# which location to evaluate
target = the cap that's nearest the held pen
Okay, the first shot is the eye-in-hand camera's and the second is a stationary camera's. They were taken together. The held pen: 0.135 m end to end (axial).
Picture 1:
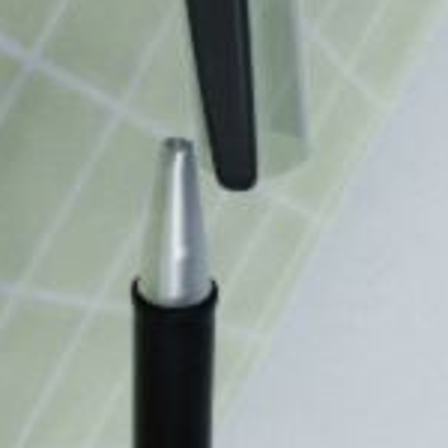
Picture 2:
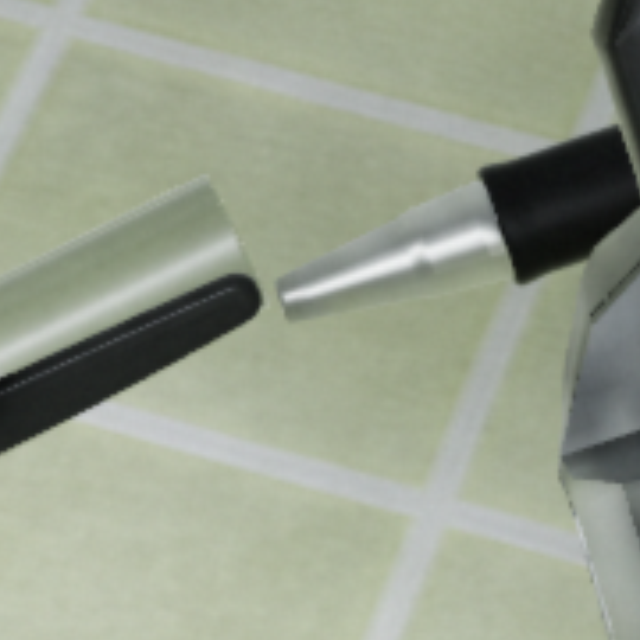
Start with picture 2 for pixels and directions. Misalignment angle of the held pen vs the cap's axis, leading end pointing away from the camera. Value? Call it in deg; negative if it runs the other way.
-2.8
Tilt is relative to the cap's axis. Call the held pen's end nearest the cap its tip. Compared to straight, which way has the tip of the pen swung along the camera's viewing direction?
Toward the camera
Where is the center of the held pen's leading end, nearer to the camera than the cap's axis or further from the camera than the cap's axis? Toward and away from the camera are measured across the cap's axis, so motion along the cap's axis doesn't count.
further
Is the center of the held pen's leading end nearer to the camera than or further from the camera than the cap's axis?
further
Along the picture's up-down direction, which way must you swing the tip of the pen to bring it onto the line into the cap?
Downward
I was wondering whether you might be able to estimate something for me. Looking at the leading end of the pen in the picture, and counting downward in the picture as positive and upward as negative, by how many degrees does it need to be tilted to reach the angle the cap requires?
+7.2°
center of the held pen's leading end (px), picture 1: [176, 143]
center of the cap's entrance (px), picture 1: [254, 153]
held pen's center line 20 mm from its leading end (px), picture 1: [173, 327]
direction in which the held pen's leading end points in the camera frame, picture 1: [0.00, -0.93, -0.38]
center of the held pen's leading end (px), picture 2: [280, 302]
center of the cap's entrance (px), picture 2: [238, 239]
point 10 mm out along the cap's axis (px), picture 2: [374, 172]
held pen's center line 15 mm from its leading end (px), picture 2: [491, 230]
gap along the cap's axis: 0.5 mm
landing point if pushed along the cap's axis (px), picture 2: [273, 305]
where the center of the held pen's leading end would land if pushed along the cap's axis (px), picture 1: [176, 137]
